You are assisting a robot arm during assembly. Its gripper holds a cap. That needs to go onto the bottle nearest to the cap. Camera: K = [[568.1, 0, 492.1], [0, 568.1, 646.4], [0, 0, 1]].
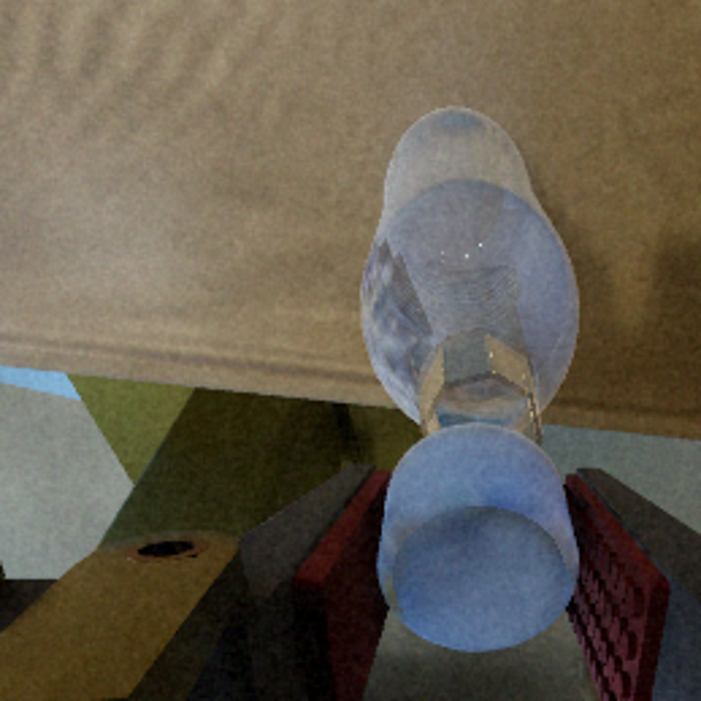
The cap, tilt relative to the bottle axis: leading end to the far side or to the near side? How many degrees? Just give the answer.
far side, 6 degrees
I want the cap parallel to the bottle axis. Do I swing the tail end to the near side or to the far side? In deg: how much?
far side, 6 degrees
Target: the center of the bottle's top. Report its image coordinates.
(483, 434)
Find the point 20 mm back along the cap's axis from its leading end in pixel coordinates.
(479, 573)
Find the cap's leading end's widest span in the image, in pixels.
177 px
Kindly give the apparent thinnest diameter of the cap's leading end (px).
159 px
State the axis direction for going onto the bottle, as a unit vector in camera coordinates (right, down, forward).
[-0.06, -0.75, 0.66]
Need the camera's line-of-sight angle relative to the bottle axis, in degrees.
29 degrees
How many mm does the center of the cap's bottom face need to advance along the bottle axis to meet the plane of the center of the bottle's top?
26.7 mm
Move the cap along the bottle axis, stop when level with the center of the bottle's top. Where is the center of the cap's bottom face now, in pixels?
(471, 433)
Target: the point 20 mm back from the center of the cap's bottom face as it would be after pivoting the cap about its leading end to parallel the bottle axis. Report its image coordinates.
(480, 583)
